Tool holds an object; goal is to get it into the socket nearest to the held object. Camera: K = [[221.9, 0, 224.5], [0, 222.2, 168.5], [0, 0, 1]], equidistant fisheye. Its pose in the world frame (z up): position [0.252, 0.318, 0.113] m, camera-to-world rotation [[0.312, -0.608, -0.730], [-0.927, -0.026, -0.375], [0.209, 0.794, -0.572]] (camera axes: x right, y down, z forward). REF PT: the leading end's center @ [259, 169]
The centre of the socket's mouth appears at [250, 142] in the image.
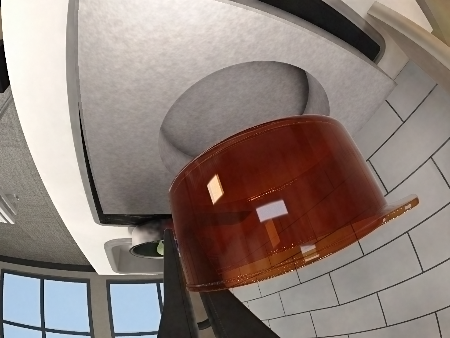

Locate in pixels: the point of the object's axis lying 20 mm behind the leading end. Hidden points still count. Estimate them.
[276, 212]

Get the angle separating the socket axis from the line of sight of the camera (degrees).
50.6

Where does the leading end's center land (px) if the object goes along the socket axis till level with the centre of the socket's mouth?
[249, 142]

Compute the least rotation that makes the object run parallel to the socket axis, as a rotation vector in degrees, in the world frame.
[-9, 10, 0]

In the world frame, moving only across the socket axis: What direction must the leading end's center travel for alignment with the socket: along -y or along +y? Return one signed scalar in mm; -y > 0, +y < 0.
0

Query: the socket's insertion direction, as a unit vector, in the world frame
[0.00, 0.00, -1.00]

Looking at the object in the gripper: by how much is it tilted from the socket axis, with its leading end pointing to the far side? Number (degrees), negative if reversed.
-13.6

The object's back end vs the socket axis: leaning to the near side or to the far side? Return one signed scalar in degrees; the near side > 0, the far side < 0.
-13.6

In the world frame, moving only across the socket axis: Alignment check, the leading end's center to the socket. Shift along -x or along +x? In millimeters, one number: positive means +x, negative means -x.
0
